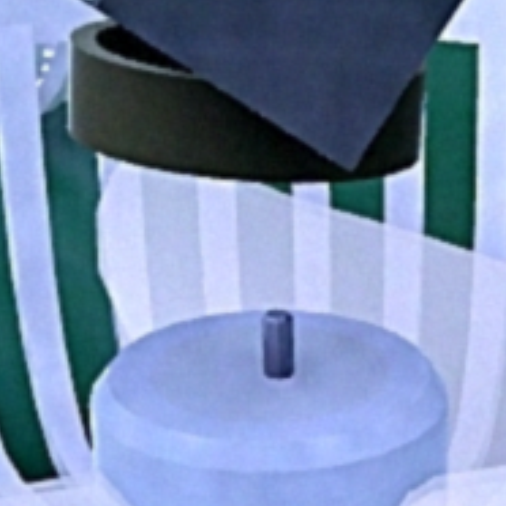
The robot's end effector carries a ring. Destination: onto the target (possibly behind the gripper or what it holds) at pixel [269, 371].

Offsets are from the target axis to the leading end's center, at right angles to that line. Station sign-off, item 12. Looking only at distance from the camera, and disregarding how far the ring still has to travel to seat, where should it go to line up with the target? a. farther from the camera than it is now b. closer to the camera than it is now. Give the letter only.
b
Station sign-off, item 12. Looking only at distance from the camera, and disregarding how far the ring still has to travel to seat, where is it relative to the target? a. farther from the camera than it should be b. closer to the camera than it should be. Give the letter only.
a
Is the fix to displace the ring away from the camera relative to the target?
No
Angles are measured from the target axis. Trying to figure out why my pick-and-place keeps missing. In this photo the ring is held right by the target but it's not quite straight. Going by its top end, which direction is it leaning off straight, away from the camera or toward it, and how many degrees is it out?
Away from the camera, 6°
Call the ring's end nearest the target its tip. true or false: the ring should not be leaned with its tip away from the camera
false
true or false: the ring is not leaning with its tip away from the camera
true
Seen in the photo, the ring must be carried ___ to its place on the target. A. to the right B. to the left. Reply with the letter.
A
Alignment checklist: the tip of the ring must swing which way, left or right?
right
